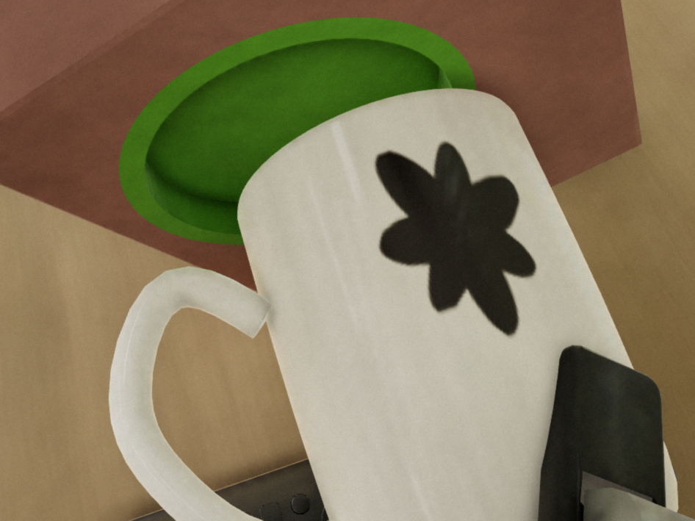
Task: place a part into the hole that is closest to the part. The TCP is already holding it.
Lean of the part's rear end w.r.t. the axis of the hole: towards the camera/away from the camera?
Away

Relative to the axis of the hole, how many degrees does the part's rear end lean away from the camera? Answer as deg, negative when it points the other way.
+5

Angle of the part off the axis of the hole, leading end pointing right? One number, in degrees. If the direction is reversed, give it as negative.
-1

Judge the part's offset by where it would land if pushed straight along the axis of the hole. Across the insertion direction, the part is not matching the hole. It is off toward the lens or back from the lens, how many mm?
Back from the lens, 11.3 mm.

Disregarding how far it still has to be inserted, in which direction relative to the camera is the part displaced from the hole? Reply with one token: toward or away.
away

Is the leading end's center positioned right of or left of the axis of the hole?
Right

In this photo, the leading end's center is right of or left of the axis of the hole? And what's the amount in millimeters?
Right, 14.4 mm
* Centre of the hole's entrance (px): (306, 153)
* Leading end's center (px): (377, 176)
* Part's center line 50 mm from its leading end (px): (451, 370)
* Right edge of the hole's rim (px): (454, 101)
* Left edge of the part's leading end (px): (242, 225)
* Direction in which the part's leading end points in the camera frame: [-0.31, -0.88, 0.35]
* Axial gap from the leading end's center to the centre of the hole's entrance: 5.8 mm
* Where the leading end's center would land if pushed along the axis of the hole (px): (370, 157)
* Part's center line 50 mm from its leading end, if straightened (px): (448, 368)
